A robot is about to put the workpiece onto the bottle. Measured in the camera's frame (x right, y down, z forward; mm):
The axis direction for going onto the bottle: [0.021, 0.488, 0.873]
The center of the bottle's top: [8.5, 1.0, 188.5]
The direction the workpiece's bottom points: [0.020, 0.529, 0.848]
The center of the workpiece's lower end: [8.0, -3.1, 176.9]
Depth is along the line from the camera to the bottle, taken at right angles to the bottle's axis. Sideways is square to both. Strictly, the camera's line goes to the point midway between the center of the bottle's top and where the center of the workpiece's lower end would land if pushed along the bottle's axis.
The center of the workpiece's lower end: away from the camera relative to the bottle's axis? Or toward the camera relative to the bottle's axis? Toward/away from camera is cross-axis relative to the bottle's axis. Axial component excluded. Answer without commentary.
Toward

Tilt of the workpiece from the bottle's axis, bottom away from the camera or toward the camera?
Toward

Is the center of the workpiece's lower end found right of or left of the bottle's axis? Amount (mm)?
Left, 0.1 mm
